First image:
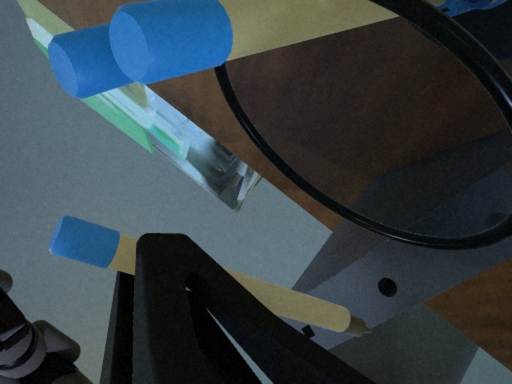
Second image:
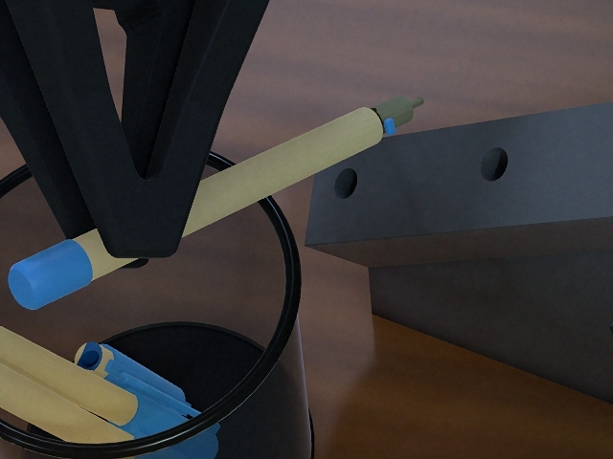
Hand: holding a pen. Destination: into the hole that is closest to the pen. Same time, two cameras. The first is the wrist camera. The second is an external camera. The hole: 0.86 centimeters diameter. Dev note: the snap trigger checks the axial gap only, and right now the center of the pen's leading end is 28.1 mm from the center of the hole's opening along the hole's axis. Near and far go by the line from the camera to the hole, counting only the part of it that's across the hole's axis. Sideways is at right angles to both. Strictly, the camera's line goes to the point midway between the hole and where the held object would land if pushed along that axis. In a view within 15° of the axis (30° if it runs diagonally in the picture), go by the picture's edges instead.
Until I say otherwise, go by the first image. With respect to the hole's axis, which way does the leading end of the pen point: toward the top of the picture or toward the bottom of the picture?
down
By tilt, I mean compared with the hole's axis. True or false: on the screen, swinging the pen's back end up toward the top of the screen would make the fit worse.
True
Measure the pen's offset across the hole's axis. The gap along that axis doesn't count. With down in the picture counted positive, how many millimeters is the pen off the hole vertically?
7.4 mm
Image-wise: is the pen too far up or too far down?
Too far down
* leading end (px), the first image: (370, 331)
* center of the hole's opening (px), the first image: (387, 287)
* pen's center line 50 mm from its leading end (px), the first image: (269, 300)
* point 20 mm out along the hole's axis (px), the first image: (368, 304)
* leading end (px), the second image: (422, 99)
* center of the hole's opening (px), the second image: (494, 164)
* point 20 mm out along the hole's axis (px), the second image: (439, 141)
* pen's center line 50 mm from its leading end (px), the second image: (270, 170)
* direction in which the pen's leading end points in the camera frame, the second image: [0.70, -0.36, 0.62]
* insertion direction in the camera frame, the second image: [0.72, 0.25, 0.64]
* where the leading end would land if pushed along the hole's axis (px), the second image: (500, 133)
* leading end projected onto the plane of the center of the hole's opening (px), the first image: (396, 304)
